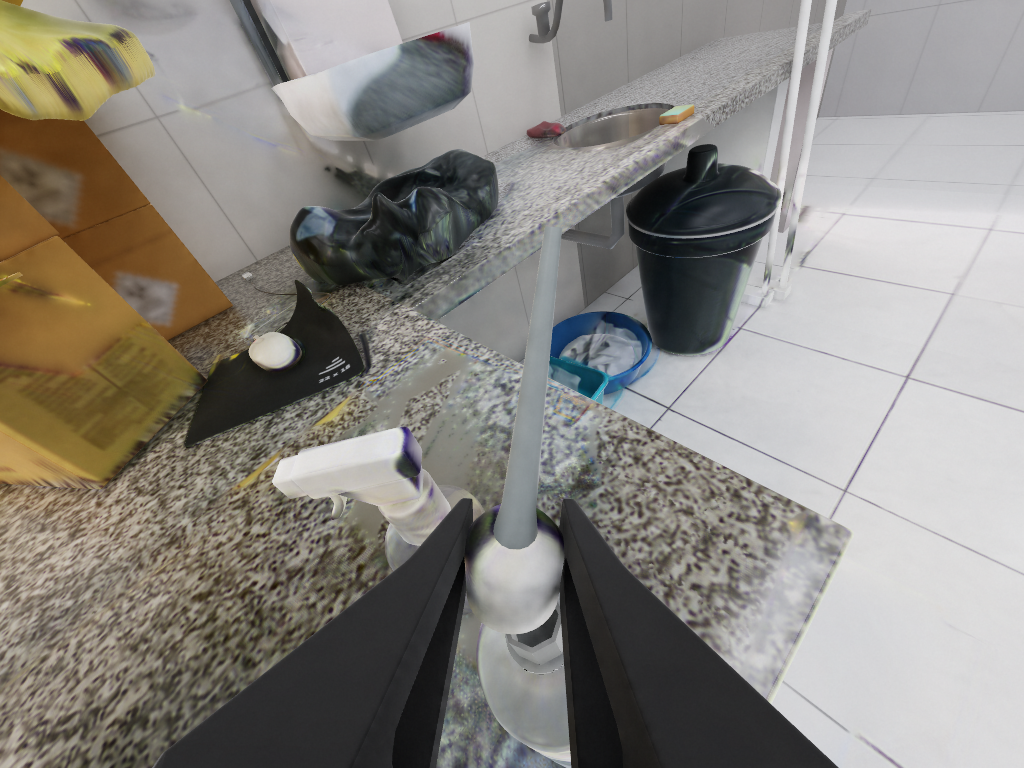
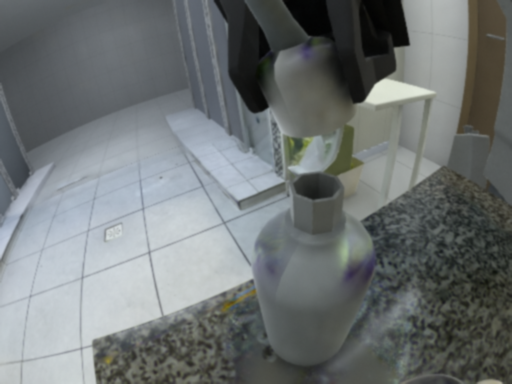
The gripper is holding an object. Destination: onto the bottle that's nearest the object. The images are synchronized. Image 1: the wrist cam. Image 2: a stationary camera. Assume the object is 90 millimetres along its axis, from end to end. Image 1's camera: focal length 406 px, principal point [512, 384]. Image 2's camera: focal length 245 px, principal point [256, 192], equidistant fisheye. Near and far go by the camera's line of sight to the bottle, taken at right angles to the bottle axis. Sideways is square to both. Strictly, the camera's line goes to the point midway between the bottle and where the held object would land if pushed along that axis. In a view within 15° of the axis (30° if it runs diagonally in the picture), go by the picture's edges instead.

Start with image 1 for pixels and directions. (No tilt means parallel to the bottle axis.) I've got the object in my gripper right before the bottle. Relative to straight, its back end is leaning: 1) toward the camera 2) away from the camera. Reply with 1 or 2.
2
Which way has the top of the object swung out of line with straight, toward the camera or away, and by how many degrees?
Away from the camera, 2°
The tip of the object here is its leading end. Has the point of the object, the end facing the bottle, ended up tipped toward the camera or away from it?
Toward the camera
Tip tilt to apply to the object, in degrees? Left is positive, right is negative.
-18°
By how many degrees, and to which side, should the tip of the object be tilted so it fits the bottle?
18° to the right
